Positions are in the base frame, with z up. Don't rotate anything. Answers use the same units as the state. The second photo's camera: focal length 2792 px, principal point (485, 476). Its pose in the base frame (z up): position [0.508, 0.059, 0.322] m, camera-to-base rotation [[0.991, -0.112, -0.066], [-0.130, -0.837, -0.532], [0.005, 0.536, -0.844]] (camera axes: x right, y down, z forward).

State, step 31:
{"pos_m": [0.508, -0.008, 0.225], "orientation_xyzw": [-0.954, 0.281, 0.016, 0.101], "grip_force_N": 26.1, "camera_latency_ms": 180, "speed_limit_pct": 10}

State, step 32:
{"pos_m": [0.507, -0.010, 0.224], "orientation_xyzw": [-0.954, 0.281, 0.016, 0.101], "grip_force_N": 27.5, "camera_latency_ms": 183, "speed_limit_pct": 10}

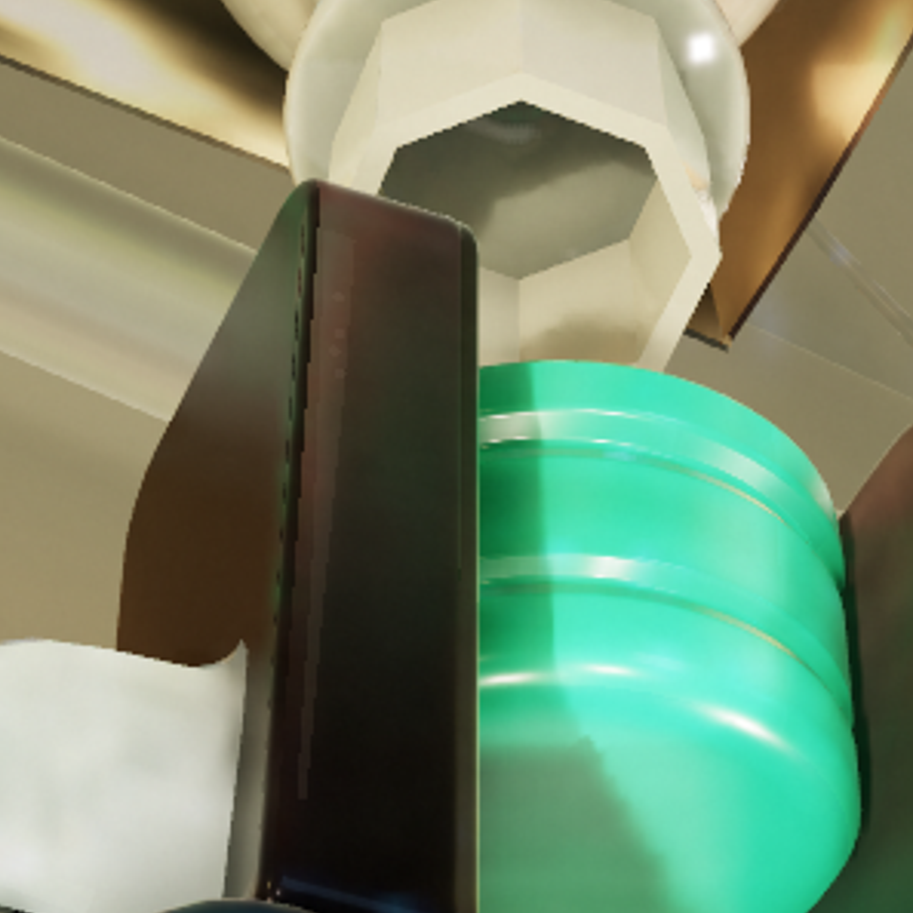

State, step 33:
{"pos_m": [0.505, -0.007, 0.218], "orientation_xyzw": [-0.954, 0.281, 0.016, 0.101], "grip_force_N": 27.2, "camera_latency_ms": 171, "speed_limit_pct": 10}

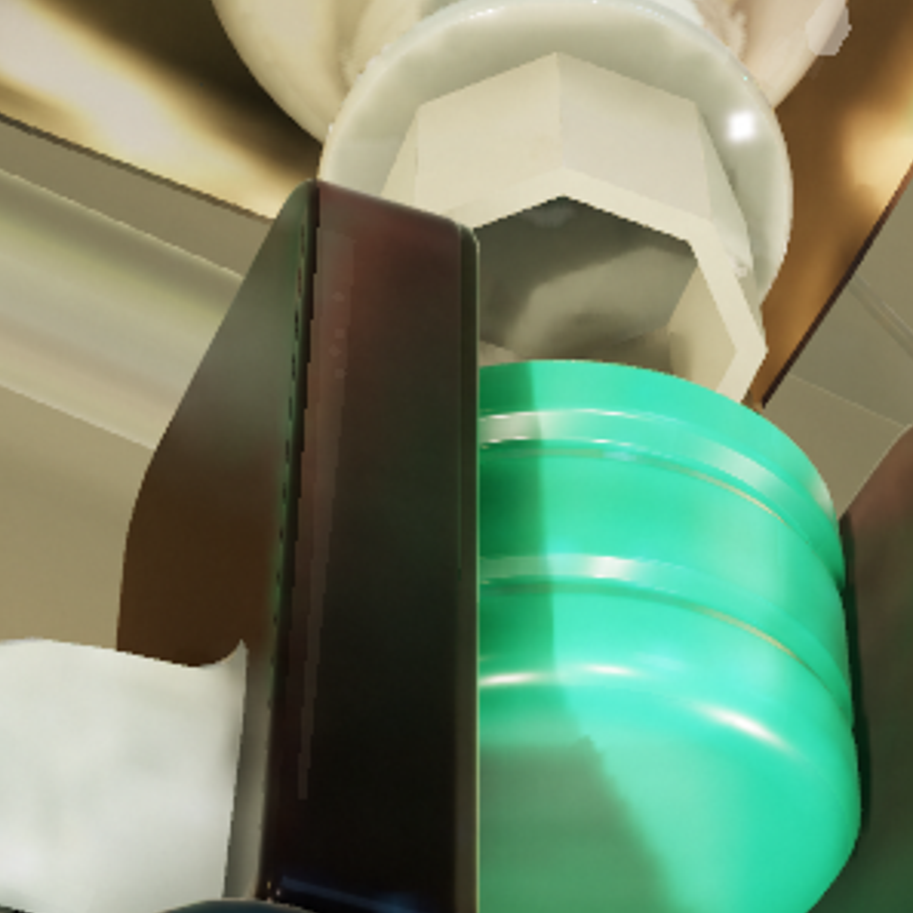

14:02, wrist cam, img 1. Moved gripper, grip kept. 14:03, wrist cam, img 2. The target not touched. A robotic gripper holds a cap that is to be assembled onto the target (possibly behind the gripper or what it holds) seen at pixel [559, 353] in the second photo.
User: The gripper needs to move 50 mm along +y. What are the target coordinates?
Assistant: [0.505, 0.043, 0.218]
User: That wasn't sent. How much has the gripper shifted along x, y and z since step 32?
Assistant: [-0.002, 0.003, -0.006]
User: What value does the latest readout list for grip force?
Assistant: 27.2 N
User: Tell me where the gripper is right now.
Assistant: [0.505, -0.007, 0.218]
